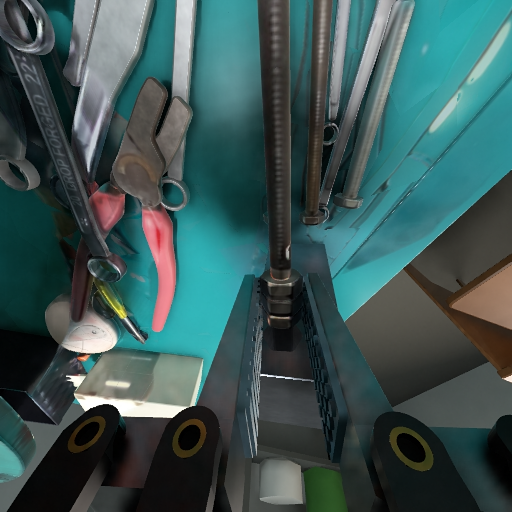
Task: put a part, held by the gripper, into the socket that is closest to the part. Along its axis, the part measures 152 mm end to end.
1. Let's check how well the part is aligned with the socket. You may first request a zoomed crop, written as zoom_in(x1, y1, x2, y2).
zoom_in(200, 150, 420, 370)
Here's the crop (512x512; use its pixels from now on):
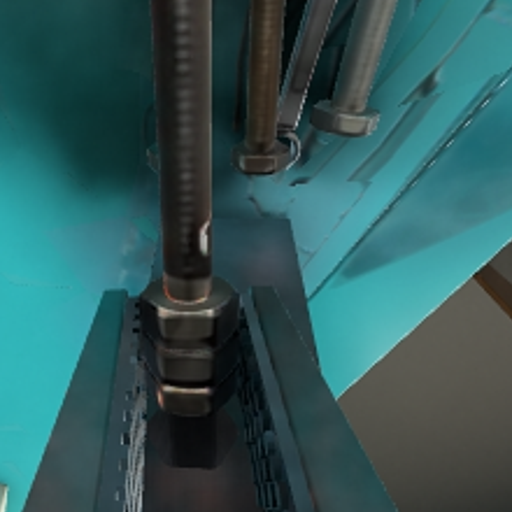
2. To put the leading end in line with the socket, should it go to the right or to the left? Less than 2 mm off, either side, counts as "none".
none
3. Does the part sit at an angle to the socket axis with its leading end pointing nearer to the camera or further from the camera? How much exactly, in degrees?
nearer, 11 degrees
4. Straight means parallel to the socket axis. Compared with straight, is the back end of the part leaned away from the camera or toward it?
Away from the camera
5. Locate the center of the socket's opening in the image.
[191, 429]
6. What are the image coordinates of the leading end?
[191, 388]
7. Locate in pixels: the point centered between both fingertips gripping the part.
[189, 345]
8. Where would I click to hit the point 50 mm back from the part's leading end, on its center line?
[184, 146]
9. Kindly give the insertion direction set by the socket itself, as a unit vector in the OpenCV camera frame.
[0.08, 0.82, 0.57]
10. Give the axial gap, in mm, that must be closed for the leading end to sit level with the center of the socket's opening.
13.6 mm
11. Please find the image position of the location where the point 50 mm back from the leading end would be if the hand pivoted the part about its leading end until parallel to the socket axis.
[186, 167]
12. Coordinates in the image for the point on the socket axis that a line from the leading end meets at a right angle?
[190, 388]
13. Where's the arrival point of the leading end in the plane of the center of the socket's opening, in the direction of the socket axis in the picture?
[191, 429]
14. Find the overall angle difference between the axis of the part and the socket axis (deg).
11 degrees
